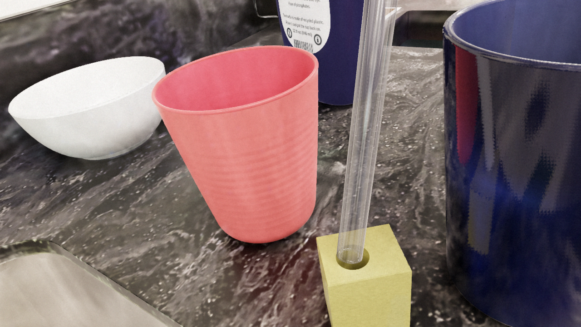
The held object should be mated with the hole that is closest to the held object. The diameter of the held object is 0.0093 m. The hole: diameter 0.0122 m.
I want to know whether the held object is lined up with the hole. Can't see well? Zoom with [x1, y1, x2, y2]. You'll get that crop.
[290, 170, 420, 300]
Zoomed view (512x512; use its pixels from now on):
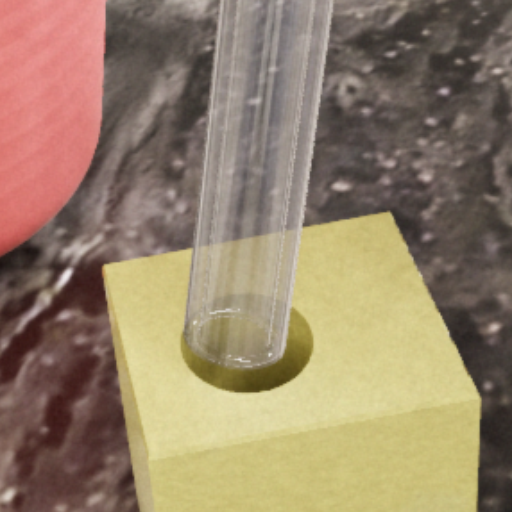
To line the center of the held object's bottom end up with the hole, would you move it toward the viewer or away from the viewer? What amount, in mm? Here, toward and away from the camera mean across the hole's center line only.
Away, 1 mm
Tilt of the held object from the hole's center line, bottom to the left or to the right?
Left
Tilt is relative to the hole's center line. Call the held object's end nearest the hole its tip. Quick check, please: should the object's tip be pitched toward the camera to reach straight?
No
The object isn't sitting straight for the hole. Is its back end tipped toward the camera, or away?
Away
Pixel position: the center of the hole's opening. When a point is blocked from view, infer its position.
(246, 341)
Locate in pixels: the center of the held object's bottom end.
(234, 339)
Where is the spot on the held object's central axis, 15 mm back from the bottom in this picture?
(251, 196)
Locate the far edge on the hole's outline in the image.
(241, 293)
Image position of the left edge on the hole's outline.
(179, 345)
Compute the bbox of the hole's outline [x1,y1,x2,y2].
[180, 293, 313, 392]
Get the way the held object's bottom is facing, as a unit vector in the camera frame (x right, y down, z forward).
[-0.05, 0.93, 0.36]
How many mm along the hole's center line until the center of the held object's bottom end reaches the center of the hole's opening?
1 mm
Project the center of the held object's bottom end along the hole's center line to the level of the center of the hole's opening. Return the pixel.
(235, 350)
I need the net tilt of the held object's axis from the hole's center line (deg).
17°
